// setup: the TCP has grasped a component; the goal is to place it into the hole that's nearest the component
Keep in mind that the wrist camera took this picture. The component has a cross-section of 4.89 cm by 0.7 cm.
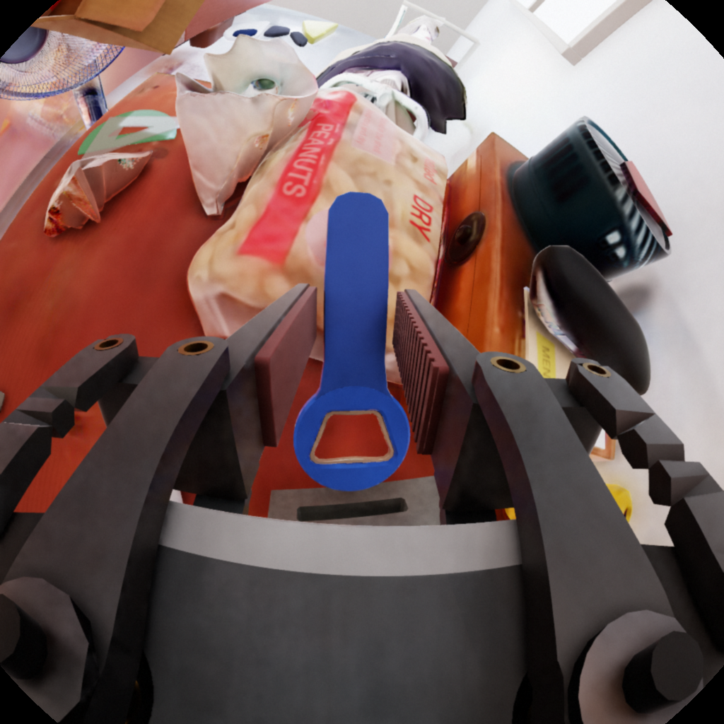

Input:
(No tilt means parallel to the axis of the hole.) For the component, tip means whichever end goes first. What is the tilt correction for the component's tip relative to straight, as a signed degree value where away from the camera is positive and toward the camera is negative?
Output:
+10°

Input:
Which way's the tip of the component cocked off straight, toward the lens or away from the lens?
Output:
Toward

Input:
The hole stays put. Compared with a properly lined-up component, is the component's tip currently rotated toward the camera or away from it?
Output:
The tip is rotated 10° toward the camera.

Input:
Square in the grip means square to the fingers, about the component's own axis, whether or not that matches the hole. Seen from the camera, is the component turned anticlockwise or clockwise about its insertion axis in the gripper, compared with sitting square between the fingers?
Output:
Anticlockwise

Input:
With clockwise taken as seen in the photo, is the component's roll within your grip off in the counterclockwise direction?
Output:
Yes

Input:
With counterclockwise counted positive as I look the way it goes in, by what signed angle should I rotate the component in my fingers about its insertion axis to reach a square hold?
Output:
-8°

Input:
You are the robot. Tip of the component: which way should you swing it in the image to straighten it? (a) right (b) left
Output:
a

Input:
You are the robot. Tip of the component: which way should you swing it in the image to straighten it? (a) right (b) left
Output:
a

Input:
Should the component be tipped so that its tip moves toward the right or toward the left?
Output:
Its tip should move toward the right.
